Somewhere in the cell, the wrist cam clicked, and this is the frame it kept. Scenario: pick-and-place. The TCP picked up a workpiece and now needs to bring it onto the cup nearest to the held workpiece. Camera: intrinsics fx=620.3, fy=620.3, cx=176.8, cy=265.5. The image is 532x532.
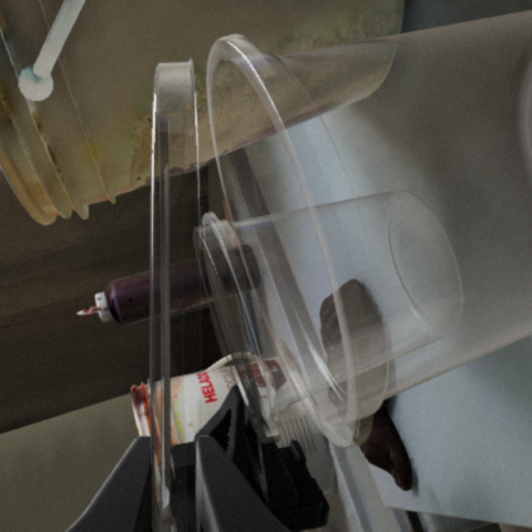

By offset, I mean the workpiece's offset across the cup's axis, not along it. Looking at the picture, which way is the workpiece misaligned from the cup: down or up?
Down
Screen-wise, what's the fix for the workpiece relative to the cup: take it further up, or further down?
Take it further up on the screen.
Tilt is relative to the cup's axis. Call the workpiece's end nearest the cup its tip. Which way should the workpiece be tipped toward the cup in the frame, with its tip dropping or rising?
rising
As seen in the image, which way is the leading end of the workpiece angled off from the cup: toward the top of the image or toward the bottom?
bottom
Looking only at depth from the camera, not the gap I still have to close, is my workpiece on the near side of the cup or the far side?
It's on the near side.
